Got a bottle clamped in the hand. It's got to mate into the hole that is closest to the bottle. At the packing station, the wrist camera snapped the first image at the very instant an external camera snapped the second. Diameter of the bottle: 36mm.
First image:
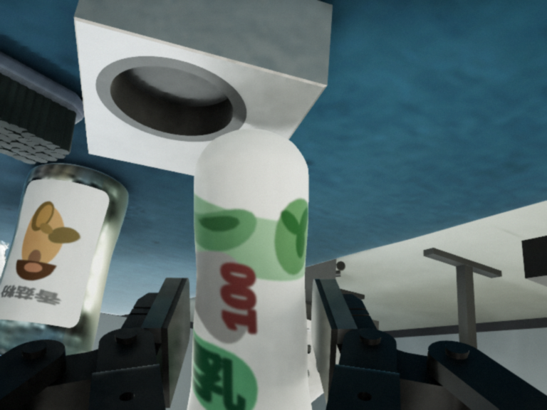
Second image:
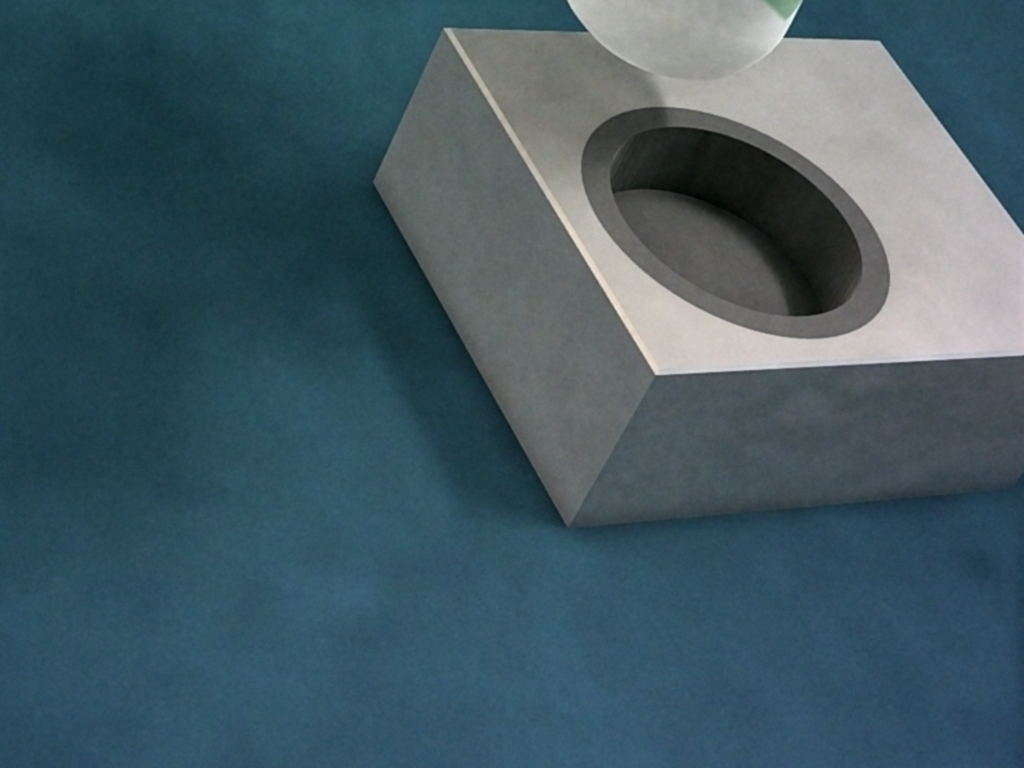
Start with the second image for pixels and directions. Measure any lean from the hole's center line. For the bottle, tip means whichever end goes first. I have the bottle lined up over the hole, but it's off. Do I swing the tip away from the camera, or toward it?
Away from the camera.
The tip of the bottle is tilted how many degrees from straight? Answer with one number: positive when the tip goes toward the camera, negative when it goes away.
+11.0°
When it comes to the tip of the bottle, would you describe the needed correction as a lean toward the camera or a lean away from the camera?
Away
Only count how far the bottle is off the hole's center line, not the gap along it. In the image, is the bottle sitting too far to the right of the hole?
No
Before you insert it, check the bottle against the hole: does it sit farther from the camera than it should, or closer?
Farther
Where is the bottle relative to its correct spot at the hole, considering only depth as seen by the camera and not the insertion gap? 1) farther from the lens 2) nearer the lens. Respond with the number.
1
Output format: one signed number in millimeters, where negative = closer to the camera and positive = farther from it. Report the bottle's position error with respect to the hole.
12.6
